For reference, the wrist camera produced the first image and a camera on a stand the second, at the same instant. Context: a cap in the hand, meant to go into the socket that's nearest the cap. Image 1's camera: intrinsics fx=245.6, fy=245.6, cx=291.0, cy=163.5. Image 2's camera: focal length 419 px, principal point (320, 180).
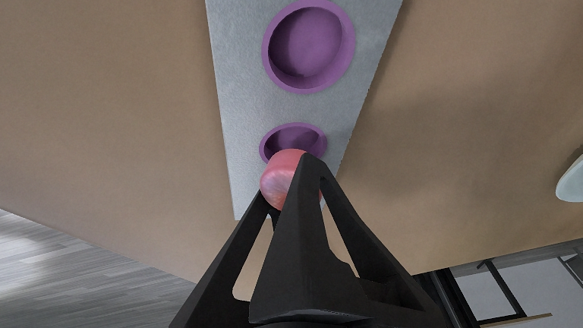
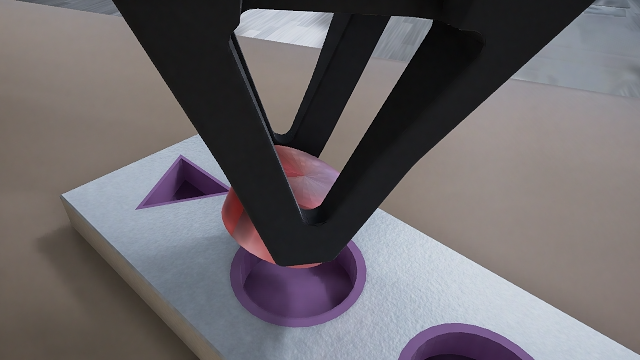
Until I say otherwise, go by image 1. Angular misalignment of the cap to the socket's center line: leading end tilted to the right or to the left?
right
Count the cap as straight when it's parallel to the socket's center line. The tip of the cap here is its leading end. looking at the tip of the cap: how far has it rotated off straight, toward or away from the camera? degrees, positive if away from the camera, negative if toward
+16°
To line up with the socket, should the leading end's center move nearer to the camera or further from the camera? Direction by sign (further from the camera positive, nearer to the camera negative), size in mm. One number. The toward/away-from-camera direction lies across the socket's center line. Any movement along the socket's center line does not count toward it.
-7
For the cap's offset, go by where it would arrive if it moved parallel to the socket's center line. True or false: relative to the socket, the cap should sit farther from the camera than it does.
False
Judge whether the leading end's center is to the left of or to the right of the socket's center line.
left
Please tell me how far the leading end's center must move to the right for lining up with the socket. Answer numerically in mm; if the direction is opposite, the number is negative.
1
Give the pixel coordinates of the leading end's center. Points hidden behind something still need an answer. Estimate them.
(296, 172)
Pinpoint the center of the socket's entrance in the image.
(293, 148)
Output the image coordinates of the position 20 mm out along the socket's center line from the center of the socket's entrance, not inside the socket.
(298, 176)
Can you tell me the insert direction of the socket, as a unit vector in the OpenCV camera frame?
[-0.13, -0.75, 0.65]
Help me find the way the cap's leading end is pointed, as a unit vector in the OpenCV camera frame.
[0.22, -0.58, 0.78]
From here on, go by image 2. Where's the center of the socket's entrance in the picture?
(299, 267)
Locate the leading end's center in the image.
(279, 225)
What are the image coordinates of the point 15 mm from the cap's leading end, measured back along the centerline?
(300, 181)
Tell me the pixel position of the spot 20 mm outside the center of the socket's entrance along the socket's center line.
(300, 215)
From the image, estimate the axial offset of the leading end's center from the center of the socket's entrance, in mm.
12 mm
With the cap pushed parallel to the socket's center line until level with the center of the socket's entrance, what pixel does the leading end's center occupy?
(279, 255)
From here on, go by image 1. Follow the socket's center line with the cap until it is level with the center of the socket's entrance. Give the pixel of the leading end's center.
(293, 157)
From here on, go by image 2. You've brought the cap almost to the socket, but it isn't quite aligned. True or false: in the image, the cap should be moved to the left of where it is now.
False
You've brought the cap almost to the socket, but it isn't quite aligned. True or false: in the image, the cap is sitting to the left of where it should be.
True
